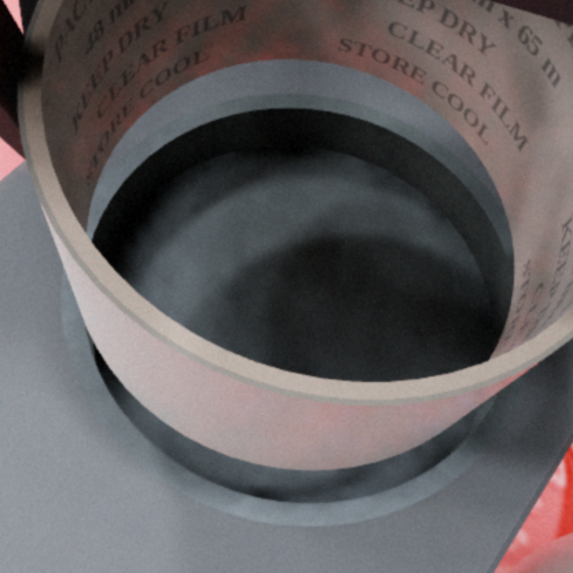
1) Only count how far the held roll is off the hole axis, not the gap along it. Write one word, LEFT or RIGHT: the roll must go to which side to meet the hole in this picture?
RIGHT
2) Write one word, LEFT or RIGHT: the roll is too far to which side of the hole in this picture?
LEFT
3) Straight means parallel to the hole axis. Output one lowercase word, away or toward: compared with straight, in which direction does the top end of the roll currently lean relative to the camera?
toward
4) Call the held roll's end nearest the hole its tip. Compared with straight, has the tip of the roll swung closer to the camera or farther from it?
farther
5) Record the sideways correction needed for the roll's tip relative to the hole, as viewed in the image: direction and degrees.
Right, 1.9°
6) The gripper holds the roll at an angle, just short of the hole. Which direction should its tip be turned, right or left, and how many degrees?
Right, 1.9 degrees
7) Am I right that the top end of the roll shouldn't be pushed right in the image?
Yes
